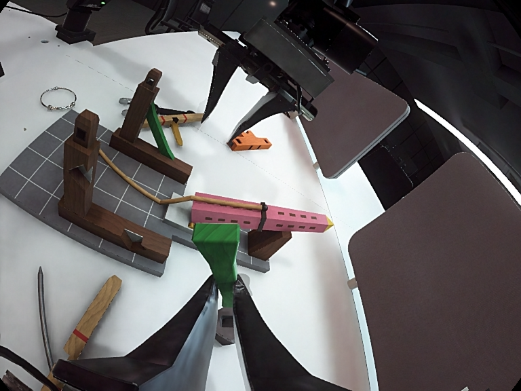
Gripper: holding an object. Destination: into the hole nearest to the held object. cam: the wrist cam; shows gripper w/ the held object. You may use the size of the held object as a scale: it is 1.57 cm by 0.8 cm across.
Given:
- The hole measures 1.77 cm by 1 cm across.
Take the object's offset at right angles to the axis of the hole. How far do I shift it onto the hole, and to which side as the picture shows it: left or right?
4.1 mm to the left
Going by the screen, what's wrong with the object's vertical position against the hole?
It's high
